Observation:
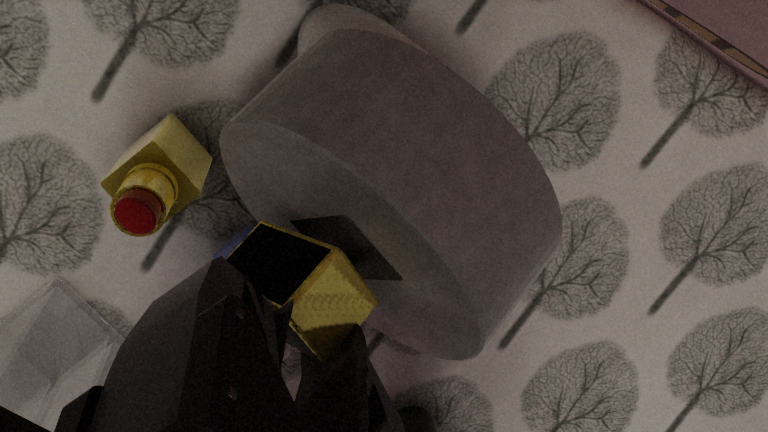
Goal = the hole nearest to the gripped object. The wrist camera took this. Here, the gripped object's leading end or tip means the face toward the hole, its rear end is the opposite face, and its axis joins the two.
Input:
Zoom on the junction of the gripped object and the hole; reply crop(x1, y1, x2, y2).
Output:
crop(200, 170, 430, 400)
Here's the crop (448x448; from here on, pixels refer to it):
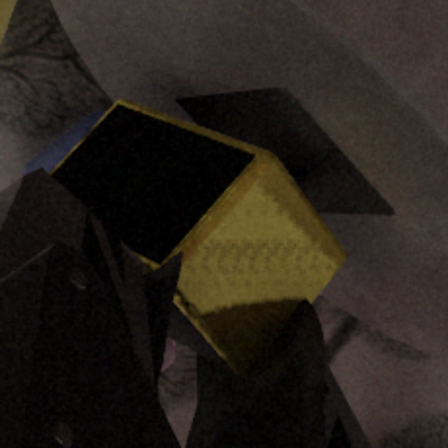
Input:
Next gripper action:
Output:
Roll the gripped object 19° counterclockwise, as seen from its rear end. Shift the gripped object 2.8 mm right and 2.6 mm to the near side. Then slide it straight in.
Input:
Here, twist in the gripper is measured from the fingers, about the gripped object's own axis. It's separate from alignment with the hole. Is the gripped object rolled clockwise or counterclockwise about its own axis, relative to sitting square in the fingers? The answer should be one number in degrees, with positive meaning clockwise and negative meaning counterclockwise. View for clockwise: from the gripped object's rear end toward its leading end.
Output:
10
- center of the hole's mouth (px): (280, 154)
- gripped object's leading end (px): (235, 172)
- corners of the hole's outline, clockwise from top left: (174, 99), (284, 86), (399, 215), (277, 211)
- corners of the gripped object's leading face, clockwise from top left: (123, 93), (275, 148), (354, 256), (202, 192)
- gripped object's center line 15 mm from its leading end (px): (161, 256)
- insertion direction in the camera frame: [0.61, -0.69, 0.38]
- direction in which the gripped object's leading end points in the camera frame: [0.61, -0.71, 0.35]
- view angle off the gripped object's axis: 74°
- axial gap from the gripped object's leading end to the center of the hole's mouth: 5.2 mm
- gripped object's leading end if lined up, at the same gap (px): (255, 182)
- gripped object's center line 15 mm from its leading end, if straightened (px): (161, 255)
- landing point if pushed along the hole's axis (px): (260, 144)
